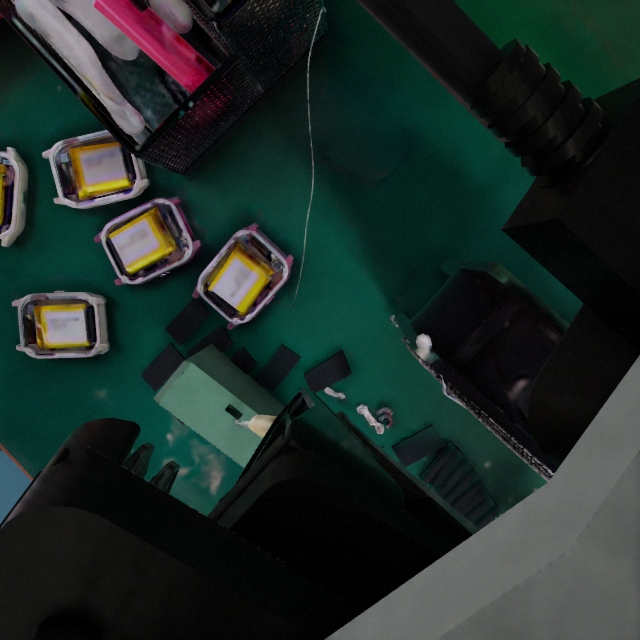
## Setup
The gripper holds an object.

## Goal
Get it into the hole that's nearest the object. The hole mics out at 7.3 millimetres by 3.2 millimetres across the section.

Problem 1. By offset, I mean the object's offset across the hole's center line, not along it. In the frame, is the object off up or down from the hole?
down
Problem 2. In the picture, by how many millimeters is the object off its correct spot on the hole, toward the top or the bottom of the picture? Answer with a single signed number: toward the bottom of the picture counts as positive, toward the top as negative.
+4.3 mm
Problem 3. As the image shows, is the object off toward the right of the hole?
Yes
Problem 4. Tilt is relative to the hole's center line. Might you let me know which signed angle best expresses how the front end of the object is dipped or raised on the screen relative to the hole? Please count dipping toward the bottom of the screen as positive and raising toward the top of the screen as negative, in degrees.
+3.4°
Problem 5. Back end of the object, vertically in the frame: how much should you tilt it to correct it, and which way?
3.4°, down
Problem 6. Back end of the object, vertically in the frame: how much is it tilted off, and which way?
3.4°, up
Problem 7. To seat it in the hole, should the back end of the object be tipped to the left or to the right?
left
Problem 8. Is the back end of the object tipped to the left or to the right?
right
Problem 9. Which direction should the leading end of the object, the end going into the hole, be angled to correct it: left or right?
right
